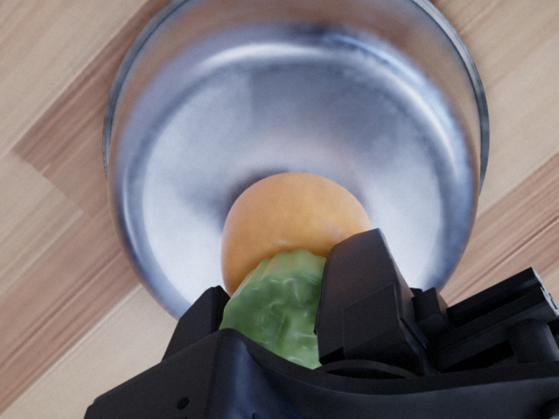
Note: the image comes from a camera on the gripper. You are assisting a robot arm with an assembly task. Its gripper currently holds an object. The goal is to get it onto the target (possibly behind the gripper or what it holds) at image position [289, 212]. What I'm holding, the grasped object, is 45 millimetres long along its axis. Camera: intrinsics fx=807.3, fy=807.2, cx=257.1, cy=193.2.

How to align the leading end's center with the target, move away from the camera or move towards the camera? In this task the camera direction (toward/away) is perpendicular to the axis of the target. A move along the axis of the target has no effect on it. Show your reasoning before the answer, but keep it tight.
Leading end at [297, 235], target at [289, 212]
Gap along the axis ≈ 3.8 mm
Pushed straight on, it lands at [297, 229]
Its miss has a component of 16.4 px away from the camera
Scale that way ≈ 3.56 px/mm
Offset = 16.4 / 3.56 = 4.6 mm
Final answer: towards

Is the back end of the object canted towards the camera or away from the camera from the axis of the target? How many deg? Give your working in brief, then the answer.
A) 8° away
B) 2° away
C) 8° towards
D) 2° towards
If it were straight, the object would be seen about 24° from end-on
It's seen about 32° from end-on
Its back end leans 32 - 24 = 8° away from the camera, so its leading end points towards the camera
Final answer: A

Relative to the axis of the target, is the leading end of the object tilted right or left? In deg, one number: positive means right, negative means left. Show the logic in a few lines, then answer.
Leading end at [297, 235]
30 mm back along its center line: [296, 306]
If it were straight, that would be at [295, 290]
The difference has a component of 2.3 px right
At about 4.52 px/mm, that's 2.3 / 4.52 = 0.5 mm
Its back end leans asin(0.5 / 30) = 1° that way, so its leading end points left
Final answer: -1

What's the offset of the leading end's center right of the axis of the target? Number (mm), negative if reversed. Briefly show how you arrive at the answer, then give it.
Leading end at [297, 235], target at [289, 212]
Gap along the axis ≈ 3.8 mm
Pushed straight on, it lands at [297, 229]
Its miss has a component of 9.2 px right
Scale that way ≈ 3.88 px/mm
Offset = 9.2 / 3.88 = 2.4 mm
Final answer: +2.4
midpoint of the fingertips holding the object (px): [299, 296]
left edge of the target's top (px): [123, 203]
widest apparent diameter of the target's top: 335 px
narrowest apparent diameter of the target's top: 308 px
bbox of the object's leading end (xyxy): [225, 170, 371, 294]
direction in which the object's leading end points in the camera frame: [0.05, -0.48, 0.88]
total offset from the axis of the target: 5.2 mm
